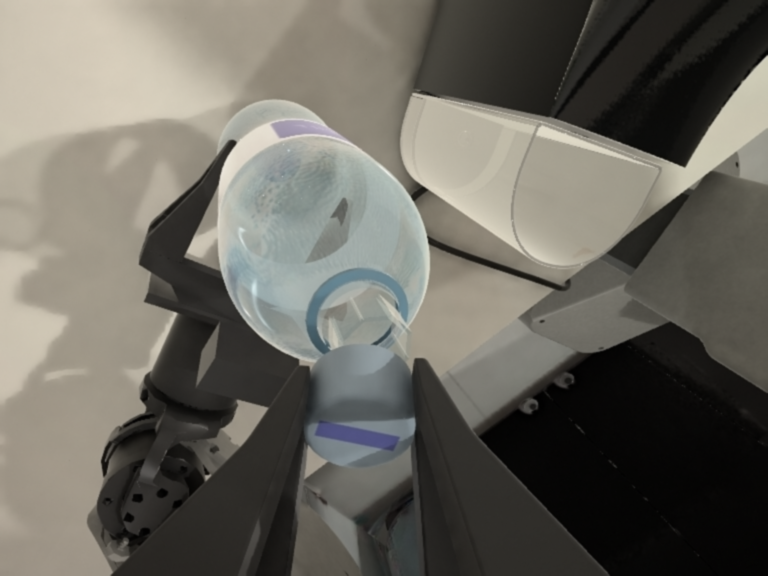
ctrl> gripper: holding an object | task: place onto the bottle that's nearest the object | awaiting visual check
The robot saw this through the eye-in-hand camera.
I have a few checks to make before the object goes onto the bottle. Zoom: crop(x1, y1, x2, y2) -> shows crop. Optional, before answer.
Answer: crop(240, 260, 430, 450)
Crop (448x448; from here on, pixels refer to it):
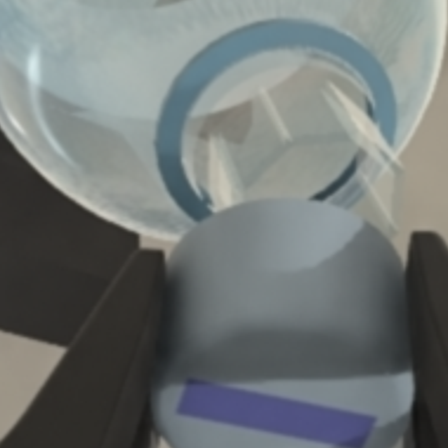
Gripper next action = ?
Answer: Tilt the object's tail end 16.6 degrees right, pivoting on its leading end. Shift the object 8 mm right and 5 mm toward the camera. Then guide it straight on.
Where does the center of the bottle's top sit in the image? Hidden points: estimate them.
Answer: (319, 211)
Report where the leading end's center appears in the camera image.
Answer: (284, 292)
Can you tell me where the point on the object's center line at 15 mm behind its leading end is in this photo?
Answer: (282, 394)
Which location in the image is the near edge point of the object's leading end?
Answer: (240, 203)
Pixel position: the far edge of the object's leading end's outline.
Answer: (324, 372)
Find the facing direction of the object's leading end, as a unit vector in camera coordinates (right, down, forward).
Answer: [-0.03, -0.55, 0.84]
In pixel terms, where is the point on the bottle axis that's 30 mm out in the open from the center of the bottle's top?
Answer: (404, 378)
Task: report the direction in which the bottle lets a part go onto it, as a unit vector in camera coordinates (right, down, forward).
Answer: [-0.29, -0.43, 0.86]
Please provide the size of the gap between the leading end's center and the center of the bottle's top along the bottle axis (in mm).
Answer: 5 mm
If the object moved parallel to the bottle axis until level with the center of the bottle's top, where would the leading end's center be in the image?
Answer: (274, 266)
